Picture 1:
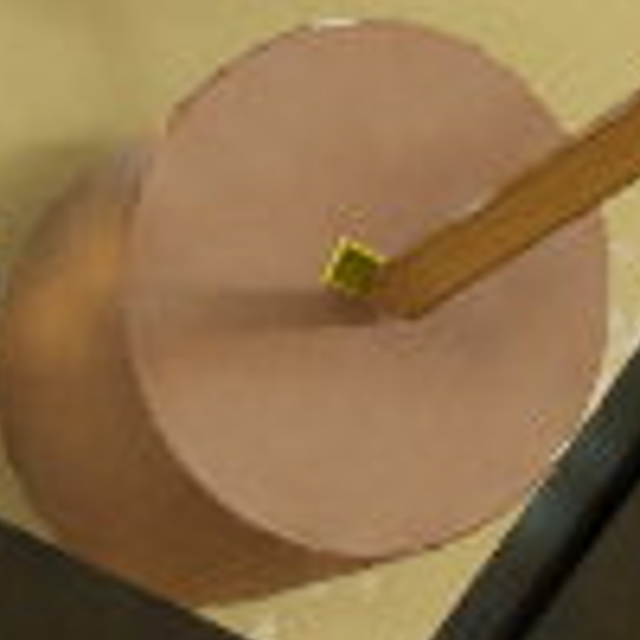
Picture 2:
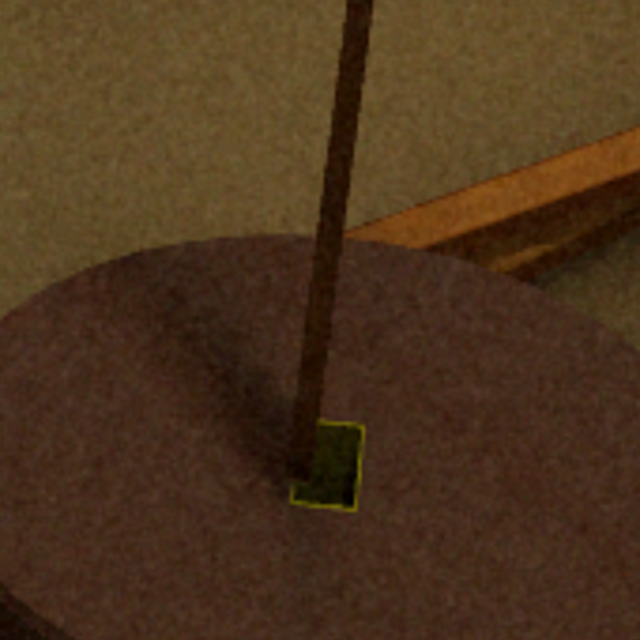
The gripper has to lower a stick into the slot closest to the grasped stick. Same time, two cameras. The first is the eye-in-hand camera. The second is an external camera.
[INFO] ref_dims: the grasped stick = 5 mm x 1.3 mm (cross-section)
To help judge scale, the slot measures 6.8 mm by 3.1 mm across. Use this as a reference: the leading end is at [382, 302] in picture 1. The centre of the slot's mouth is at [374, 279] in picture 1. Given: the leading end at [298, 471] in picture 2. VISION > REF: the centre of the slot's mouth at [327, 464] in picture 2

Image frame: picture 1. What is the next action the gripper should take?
Tilt the stick's tail end 2° down in the image, pivoting on its leading end. Move the stick 1.9 mm up in the image. Then guide it straight in.
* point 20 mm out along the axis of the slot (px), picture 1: [456, 237]
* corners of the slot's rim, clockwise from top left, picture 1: [344, 241], [419, 278], [404, 316], [328, 279]
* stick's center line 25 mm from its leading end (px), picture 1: [478, 240]
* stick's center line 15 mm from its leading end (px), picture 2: [331, 224]
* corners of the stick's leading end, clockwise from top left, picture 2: [289, 444], [315, 447], [308, 499], [282, 496]
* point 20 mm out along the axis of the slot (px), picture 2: [363, 140]
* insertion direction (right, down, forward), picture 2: [-0.08, 0.82, 0.56]
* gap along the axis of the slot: 0.3 mm
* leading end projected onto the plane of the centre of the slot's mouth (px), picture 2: [298, 476]
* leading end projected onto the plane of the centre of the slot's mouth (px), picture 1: [381, 303]
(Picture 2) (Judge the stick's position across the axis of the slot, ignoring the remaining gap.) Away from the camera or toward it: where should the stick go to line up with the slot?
Away from it
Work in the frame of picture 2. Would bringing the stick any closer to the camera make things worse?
Yes
